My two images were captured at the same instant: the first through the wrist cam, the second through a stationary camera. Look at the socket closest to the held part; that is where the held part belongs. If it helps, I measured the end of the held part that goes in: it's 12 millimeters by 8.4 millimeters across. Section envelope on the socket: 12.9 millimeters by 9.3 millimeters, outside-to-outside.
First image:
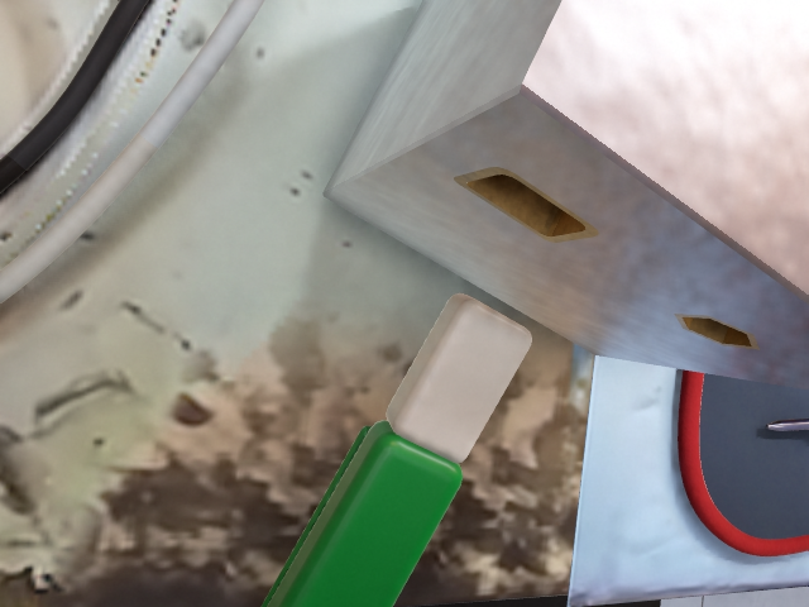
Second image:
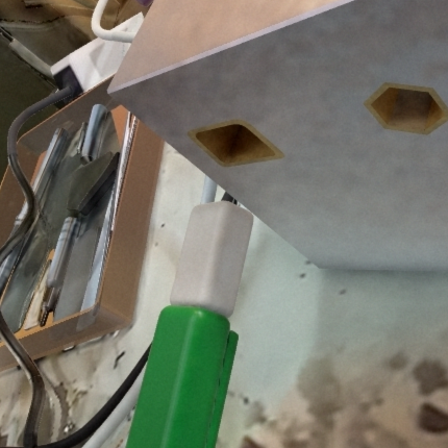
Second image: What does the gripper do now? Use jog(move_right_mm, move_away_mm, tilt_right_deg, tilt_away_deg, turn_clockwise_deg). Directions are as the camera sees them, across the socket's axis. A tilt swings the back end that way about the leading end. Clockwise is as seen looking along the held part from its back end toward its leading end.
jog(-2.6, 1.3, -9, -6, 5)
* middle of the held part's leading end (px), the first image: [495, 310]
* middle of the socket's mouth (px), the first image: [526, 206]
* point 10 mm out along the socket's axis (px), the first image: [490, 284]
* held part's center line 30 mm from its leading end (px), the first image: [367, 536]
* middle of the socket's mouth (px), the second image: [232, 144]
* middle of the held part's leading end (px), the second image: [223, 207]
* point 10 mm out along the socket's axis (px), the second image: [212, 194]
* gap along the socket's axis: 12.0 mm
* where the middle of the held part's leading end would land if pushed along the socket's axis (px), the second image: [248, 146]
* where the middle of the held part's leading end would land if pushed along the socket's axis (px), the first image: [537, 219]
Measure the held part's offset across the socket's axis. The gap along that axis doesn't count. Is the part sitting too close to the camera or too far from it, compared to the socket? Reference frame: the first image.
Too far
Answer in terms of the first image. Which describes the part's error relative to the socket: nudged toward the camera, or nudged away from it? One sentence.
It's nudged away from the camera.
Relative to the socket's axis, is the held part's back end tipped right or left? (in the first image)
left
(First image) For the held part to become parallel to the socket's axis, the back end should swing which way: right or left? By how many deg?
right, 5°
